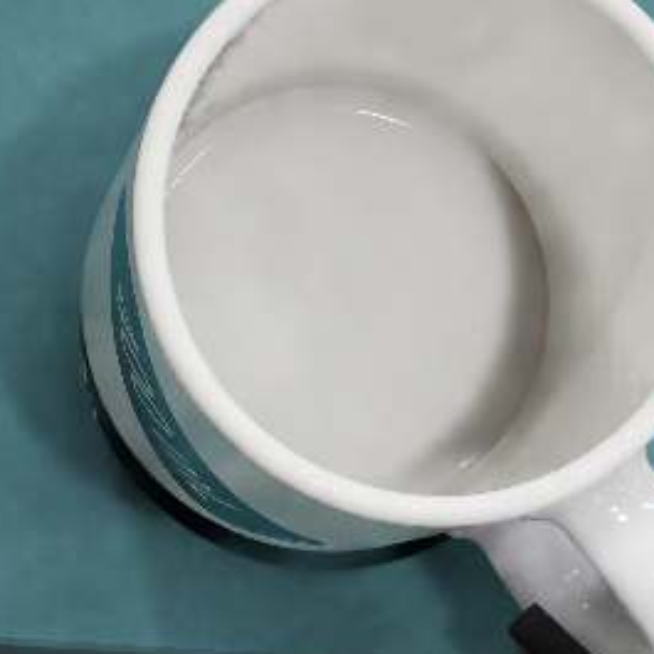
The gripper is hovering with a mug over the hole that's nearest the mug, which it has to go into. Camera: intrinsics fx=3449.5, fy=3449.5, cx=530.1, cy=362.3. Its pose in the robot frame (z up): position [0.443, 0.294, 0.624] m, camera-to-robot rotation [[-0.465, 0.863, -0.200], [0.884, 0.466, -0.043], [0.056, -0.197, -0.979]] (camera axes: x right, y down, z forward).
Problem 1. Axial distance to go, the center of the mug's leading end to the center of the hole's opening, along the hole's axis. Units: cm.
Unclear from nearly end-on: roughly 0.00 to 3.80 cm. A look from the side would help.
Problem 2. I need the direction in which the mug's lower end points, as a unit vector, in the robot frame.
[-0.01, -0.18, -0.98]
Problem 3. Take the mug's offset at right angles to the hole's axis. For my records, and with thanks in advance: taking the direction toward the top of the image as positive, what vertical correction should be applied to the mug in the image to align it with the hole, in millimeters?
-0.9 mm
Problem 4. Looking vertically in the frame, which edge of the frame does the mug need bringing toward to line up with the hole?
The bottom edge
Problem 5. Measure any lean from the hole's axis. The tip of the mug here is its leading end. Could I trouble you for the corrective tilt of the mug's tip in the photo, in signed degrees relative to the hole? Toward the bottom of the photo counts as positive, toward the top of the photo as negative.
+6°
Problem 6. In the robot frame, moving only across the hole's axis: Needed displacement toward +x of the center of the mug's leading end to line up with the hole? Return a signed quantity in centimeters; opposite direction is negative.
0.10
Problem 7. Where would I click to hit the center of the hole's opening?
(326,327)
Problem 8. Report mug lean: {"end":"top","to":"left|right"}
{"end":"top","to":"right"}
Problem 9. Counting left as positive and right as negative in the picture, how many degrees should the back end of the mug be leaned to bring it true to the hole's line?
9°
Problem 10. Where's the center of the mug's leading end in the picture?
(328,306)
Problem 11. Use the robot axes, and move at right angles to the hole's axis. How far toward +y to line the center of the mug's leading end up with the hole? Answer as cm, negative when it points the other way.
0.01
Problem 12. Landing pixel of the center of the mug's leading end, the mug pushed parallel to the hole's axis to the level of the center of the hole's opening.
(328,322)
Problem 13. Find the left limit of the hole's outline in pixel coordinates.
(79,324)
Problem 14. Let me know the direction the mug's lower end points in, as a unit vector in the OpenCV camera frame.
[-0.21, 0.10, 0.97]
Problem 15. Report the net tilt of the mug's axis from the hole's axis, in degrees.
11
